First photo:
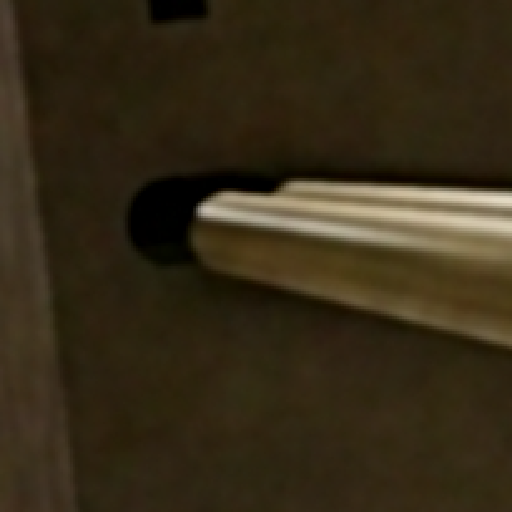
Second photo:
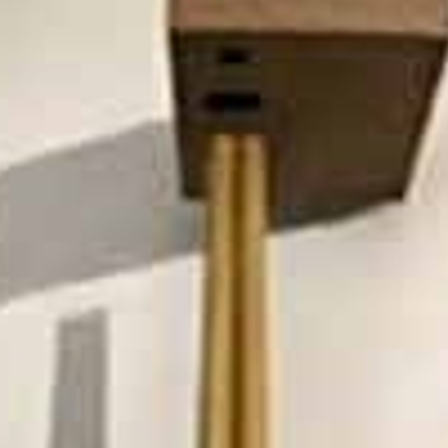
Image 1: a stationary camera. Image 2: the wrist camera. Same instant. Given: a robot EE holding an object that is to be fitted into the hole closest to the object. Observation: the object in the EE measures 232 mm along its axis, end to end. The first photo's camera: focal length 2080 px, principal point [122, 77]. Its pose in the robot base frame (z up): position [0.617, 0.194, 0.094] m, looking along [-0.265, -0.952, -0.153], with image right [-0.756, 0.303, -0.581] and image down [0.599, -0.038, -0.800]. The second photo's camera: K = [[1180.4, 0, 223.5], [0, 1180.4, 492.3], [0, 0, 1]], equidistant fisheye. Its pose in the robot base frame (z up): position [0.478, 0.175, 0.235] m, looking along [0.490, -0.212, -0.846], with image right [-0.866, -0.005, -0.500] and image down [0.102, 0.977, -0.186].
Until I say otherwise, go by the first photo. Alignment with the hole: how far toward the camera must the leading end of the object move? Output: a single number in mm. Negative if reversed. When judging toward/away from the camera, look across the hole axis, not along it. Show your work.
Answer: The first photo: leading end at [258, 226], hole at [205, 216]
The second photo: leading end at [236, 140], hole at [232, 101]
Let g be the gap along the axis, d the offset away from the first photo's camera, and s the offset downward in the first photo
s ≈ 0.4 mm
In the first photo it looks 3.7 mm out along the axis: 0.34 g + 0.94 d = 3.7
In the second photo it looks 7.6 mm out along the axis: 0.86 g + 0.11 d + 0.51 s = 7.6
Solving: g = 8.5 mm, d = 0.9 mm
Answer: 0.9
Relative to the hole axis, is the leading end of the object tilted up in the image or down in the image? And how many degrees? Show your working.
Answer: Leading end at [258, 226]
20 mm back along its center line: [381, 244]
If it were straight, that would be at [382, 236]
The difference has a component of 8.0 px down in the image
At about 16.96 px/mm, that's 8.0 / 16.96 = 0.5 mm
Its tail end leans asin(0.5 / 20) = 1° that way, so its leading end points up in the image
Answer: up, 1°
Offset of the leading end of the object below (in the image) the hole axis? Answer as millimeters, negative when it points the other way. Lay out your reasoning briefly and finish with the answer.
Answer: Leading end at [258, 226], hole at [205, 216]
Gap along the axis ≈ 8.5 mm
Pushed straight in, it lands at [215, 222]
Its miss has a component of 5.4 px down in the image
Scale that way ≈ 13.89 px/mm
Offset = 5.4 / 13.89 = 0.4 mm
Answer: 0.4
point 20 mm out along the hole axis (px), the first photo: [314, 224]
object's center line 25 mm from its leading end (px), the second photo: [235, 257]
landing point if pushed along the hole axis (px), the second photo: [236, 103]
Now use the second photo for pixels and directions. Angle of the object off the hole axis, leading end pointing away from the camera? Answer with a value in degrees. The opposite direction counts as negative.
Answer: -1
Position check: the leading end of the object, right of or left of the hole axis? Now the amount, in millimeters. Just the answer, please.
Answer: right, 0.7 mm
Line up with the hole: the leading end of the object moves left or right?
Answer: left
